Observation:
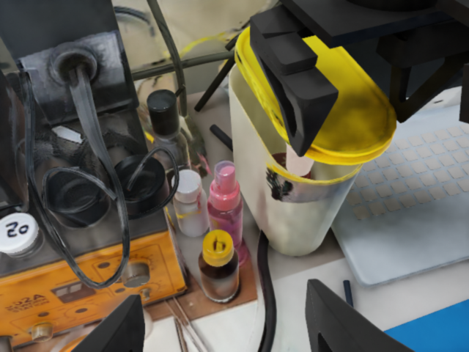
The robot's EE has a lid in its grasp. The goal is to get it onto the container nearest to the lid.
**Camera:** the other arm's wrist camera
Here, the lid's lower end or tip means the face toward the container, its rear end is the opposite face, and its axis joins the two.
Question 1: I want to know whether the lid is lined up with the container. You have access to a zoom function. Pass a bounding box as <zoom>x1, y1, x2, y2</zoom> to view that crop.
<zoom>189, 0, 469, 280</zoom>
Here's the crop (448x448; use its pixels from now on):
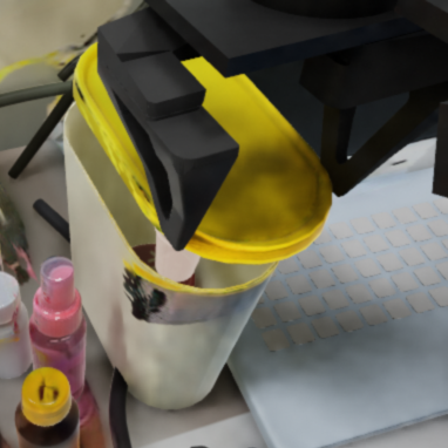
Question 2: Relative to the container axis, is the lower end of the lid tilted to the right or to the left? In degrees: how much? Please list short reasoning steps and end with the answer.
Lower end at [189, 137]
10 mm back along its center line: [193, 121]
If it were straight, that would be at [192, 121]
The difference has a component of 0.3 px to the right
At about 2.08 px/mm, that's 0.3 / 2.08 = 0.1 mm
Its rear end leans asin(0.1 / 10) = 1° that way, so its lower end points to the left
Answer: 1° left
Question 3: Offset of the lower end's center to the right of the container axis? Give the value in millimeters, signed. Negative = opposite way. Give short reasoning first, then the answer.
Lower end at [189, 137], container at [166, 172]
Gap along the axis ≈ 24.5 mm
Pushed straight on, it lands at [182, 173]
Its miss has a component of 15.7 px to the right
Scale that way ≈ 1.9 px/mm
Offset = 15.7 / 1.9 = 8.3 mm
Answer: 8.3
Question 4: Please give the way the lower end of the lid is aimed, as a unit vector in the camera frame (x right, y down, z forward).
[-0.02, 0.58, 0.82]
